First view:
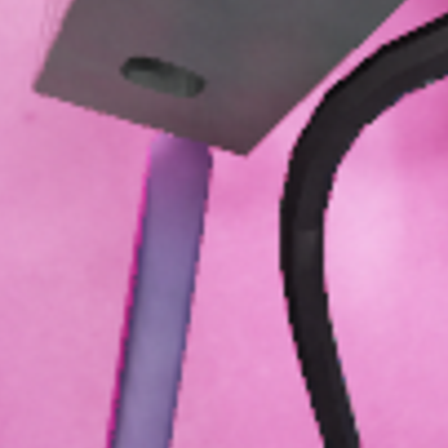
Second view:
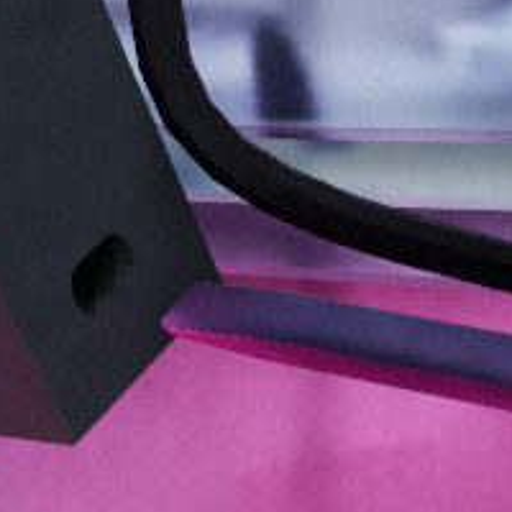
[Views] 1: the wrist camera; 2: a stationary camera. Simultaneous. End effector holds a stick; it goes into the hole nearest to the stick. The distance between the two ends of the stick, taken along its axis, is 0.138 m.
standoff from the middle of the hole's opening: 2.0 mm
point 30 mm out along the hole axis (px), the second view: [369, 292]
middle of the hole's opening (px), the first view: [163, 77]
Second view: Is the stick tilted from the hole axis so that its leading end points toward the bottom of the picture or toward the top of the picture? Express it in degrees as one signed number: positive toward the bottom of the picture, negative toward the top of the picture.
-6.1
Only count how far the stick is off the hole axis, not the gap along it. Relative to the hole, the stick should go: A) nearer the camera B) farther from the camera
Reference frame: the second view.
A
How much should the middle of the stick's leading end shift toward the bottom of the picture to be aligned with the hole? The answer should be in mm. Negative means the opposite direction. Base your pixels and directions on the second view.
-2.4
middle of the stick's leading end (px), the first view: [183, 139]
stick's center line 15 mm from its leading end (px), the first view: [162, 282]
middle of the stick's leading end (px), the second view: [176, 305]
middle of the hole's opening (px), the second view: [103, 275]
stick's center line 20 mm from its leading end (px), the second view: [364, 343]
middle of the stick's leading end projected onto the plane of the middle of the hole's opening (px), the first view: [186, 121]
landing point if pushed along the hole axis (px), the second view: [160, 304]
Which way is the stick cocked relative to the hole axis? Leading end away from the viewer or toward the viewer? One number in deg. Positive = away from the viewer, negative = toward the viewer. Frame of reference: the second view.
-10.0
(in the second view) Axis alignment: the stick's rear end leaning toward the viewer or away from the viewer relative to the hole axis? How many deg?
away, 10.0°
